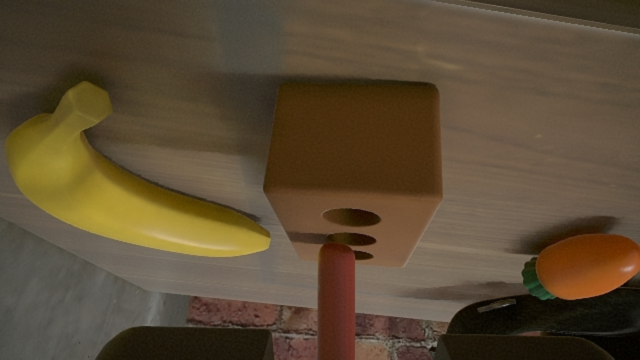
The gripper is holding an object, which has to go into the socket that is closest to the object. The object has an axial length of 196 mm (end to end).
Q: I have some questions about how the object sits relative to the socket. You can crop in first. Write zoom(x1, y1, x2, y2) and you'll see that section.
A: zoom(260, 190, 430, 360)
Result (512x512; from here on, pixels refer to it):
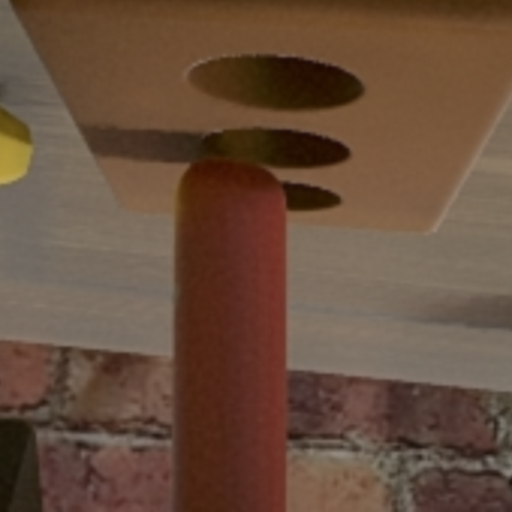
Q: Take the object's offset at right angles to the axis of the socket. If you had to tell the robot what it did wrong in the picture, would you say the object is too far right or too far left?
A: I'd say it's too far left.
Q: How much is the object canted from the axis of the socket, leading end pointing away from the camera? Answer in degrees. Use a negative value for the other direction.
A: 2
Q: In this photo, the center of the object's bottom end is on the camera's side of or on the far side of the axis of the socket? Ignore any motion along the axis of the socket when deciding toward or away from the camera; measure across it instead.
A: far side
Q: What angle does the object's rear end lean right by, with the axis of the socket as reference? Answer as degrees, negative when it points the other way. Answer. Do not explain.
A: -1
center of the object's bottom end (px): (230, 162)
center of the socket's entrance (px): (274, 148)
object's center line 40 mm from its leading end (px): (203, 479)
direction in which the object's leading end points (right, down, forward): [0.10, -0.90, 0.43]
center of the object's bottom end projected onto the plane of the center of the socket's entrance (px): (231, 150)
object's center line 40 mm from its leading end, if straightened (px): (207, 479)
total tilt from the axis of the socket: 2°
